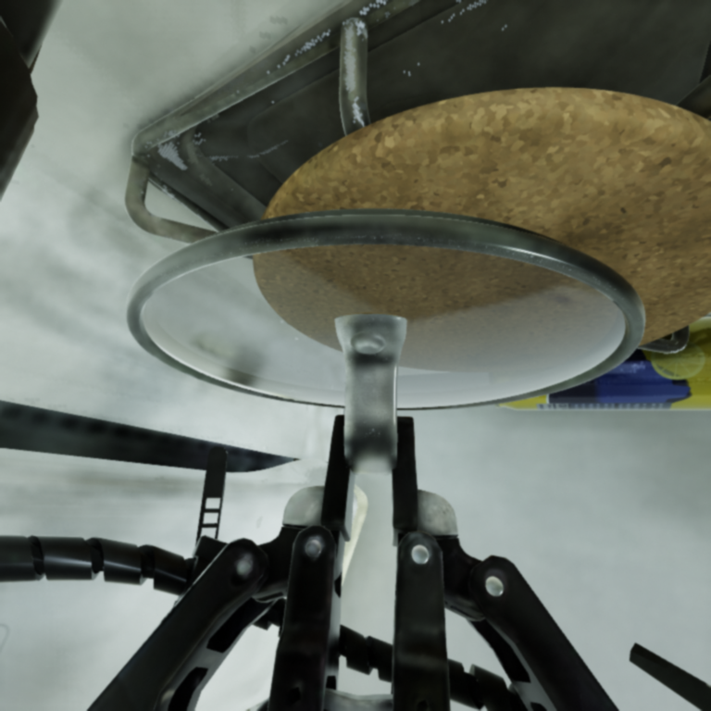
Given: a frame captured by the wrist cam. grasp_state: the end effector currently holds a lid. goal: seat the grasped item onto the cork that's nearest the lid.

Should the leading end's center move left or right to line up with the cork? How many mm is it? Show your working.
Leading end at [375, 345], cork at [468, 311]
Gap along the axis ≈ 22.7 mm
Pushed straight on, it lands at [380, 293]
Its miss has a component of 88.7 px left
Scale that way ≈ 2.44 px/mm
Offset = 88.7 / 2.44 = 36.4 mm
=> 36.4 mm right
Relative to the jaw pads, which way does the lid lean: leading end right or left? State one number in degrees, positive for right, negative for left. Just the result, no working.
0
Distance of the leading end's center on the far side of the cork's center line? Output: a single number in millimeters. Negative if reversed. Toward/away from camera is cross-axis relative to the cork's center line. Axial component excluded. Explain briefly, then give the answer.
Leading end at [375, 345], cork at [468, 311]
Gap along the axis ≈ 22.7 mm
Pushed straight on, it lands at [380, 293]
Its miss has a component of 15.6 px towards the camera
Scale that way ≈ 1.11 px/mm
Offset = 15.6 / 1.11 = 14.1 mm
=> -14.1
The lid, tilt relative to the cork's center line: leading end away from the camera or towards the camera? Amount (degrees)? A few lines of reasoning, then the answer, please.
If it were straight, the lid would be seen about 69° from end-on
It's seen about 70° from end-on
Its back end leans 70 - 69 = 1° away from the camera, so its leading end points towards the camera
=> 1° towards
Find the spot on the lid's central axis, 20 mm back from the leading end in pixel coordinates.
[374, 396]
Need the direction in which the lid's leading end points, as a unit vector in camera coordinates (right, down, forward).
[0.04, -0.95, 0.32]
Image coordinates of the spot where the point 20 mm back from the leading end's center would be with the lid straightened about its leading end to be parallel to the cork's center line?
[371, 395]
